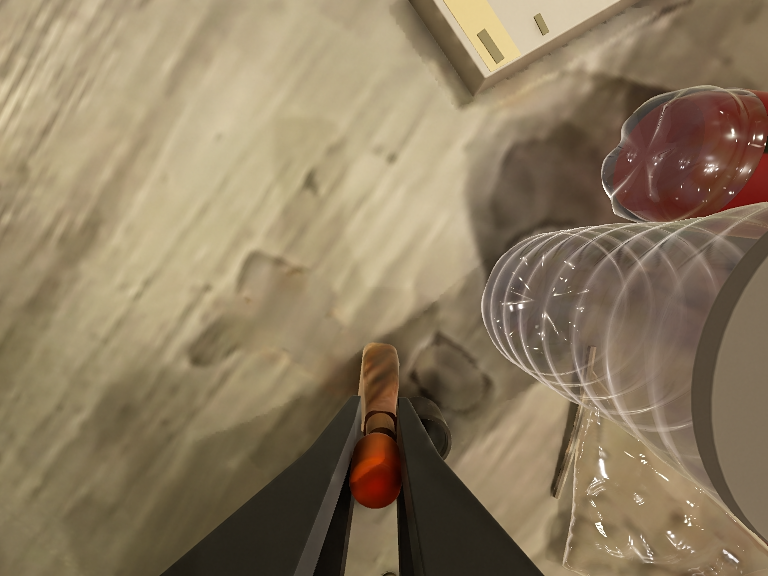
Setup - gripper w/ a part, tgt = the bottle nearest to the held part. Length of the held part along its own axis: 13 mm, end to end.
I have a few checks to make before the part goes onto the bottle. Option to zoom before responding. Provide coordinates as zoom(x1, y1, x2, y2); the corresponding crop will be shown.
zoom(280, 370, 420, 510)
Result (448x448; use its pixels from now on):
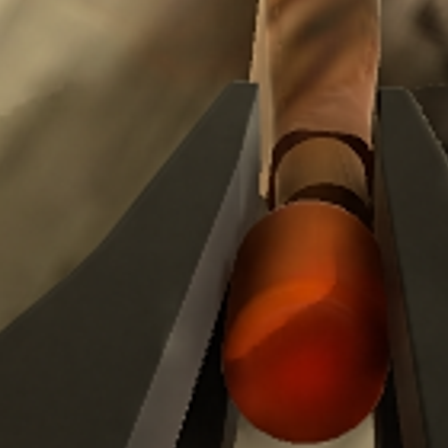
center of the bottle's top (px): (324, 230)
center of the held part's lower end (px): (309, 269)
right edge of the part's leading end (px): (385, 265)
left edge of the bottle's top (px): (274, 234)
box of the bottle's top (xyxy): [274, 182, 372, 277]
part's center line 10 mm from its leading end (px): (306, 341)
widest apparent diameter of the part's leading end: 152 px
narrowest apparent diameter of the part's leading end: 150 px
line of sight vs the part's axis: 28°
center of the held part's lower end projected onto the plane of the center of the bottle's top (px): (306, 198)
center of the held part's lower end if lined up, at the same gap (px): (329, 306)
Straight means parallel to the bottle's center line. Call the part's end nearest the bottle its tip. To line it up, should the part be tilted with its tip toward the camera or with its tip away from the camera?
Tilt it 3° with its tip toward the camera.
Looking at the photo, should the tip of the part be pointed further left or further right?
It should be pointed further left.
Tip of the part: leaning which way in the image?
Right
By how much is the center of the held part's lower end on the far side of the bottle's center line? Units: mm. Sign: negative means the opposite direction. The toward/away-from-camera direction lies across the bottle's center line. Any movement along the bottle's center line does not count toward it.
-3
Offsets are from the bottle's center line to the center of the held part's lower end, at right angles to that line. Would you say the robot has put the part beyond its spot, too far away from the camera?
No
